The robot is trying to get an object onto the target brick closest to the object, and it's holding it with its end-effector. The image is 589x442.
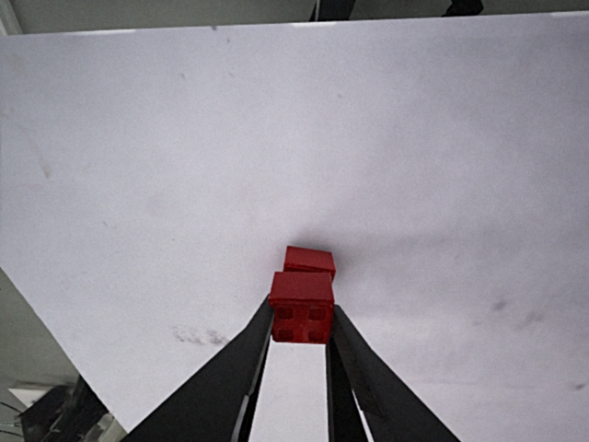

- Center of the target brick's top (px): (305, 288)
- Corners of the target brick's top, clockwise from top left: (285, 266), (334, 273), (323, 309), (279, 302)
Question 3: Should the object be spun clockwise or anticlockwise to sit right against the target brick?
clockwise
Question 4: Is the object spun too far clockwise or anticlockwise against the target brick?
anticlockwise
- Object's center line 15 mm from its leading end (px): (301, 314)
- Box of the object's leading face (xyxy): [274, 271, 330, 312]
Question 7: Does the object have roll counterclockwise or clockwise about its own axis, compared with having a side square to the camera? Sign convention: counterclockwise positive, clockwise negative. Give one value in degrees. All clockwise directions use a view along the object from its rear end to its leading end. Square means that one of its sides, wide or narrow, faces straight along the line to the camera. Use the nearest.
0.4
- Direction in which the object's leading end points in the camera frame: [0.05, -0.41, 0.91]
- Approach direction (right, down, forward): [0.05, -0.40, 0.91]
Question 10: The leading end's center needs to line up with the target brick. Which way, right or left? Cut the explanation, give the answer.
Right
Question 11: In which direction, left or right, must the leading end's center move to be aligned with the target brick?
Right
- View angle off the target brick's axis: 43.4 deg
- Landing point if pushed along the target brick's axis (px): (301, 288)
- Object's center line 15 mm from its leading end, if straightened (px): (301, 314)
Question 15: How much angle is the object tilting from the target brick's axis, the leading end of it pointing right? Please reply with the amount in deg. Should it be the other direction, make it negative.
0.0
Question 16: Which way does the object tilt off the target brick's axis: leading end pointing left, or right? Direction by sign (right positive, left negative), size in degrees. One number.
0.0
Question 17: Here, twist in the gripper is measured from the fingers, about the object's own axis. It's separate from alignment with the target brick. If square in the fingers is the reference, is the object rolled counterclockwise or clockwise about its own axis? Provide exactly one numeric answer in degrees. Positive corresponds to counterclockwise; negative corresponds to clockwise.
8.9
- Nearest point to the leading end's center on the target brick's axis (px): (305, 293)
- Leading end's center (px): (301, 292)
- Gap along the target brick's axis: 3.4 mm
